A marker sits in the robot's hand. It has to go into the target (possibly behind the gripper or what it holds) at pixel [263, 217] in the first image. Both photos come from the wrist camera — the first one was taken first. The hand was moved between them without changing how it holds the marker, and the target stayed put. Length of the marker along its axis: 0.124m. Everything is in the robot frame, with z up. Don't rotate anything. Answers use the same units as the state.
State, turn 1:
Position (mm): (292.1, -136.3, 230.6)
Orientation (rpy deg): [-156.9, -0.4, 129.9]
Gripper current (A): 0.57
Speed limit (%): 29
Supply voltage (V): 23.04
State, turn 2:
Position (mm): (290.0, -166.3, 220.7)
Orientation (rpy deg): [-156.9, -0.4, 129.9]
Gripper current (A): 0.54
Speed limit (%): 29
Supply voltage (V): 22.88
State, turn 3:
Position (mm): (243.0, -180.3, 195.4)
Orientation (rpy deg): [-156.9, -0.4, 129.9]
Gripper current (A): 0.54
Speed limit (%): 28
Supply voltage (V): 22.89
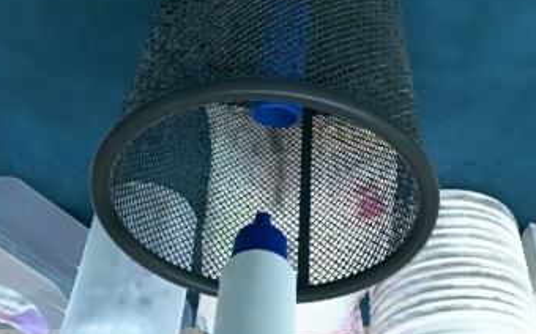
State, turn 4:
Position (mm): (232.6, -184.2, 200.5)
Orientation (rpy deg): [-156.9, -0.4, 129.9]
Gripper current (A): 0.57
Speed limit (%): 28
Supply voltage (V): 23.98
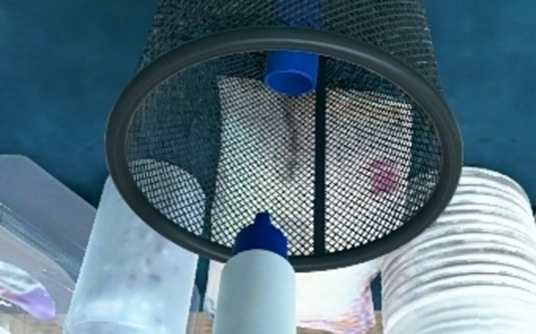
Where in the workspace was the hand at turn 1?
(292.1, -136.3, 230.6)
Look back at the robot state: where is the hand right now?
(232.6, -184.2, 200.5)
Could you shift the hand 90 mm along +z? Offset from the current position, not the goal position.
(0.0, 0.0, 90.0)
